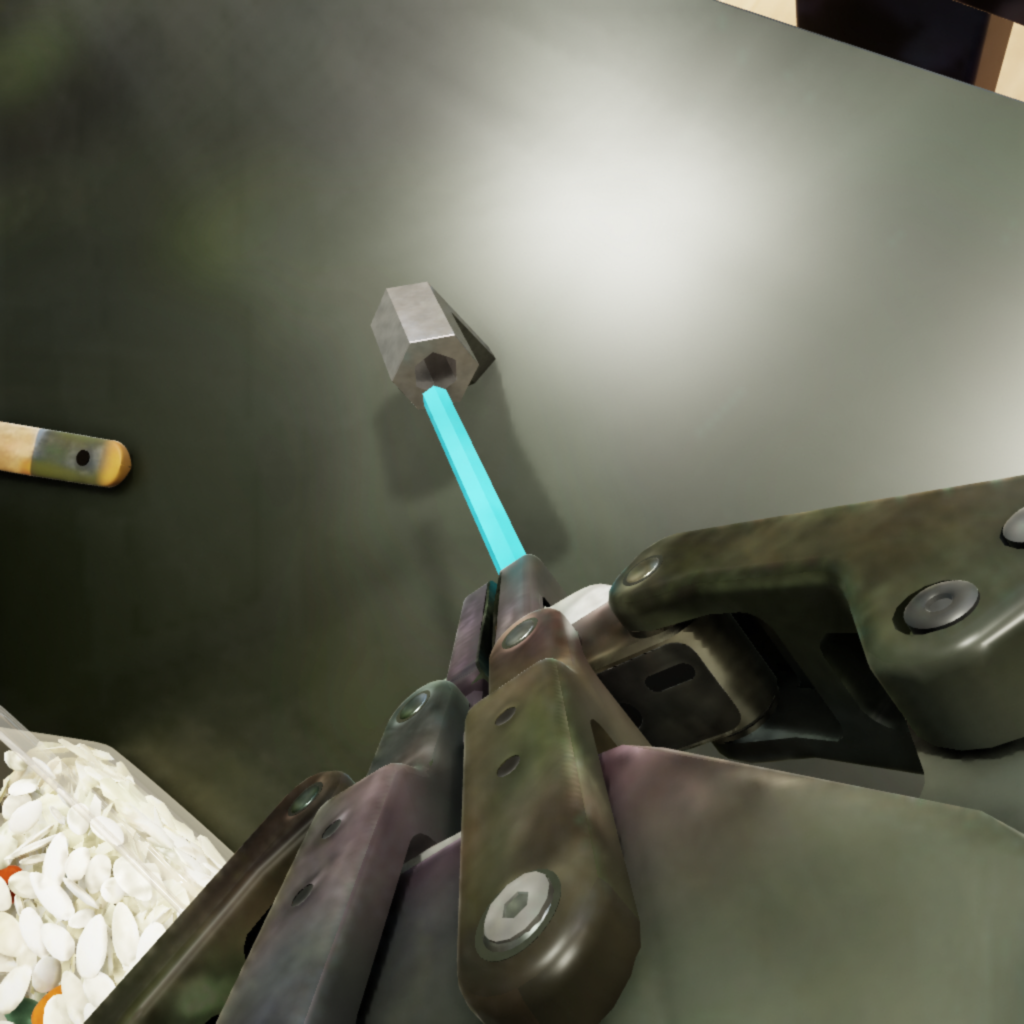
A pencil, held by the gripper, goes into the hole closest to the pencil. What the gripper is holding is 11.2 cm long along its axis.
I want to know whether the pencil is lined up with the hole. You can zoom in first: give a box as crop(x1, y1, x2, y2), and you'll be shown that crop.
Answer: crop(290, 260, 490, 460)
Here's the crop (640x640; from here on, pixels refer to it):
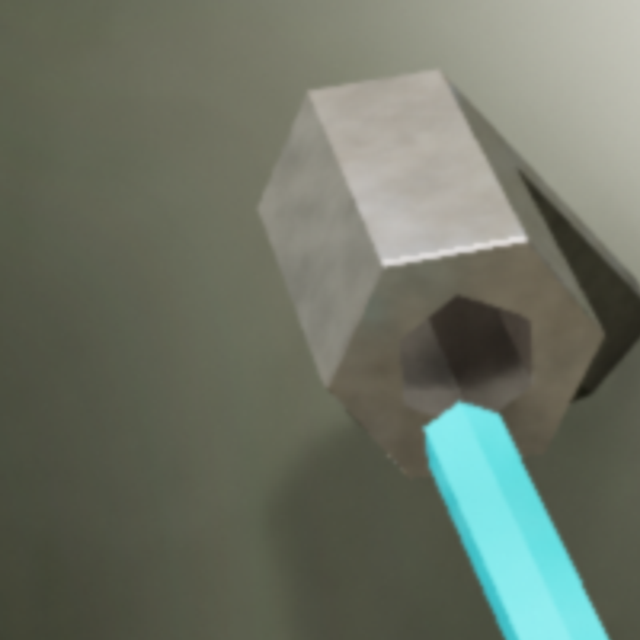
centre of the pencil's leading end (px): (464, 439)
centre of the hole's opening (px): (467, 362)
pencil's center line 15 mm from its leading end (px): (504, 536)
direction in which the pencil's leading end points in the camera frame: [-0.28, -0.61, 0.74]
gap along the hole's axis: 17.8 mm
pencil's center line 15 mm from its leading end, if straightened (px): (506, 538)
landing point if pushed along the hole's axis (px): (418, 334)

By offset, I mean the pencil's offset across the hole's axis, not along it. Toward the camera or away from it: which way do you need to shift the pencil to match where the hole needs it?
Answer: Away

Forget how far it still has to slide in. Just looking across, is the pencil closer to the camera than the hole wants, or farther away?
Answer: closer

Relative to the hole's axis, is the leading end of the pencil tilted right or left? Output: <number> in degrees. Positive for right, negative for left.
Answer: 0
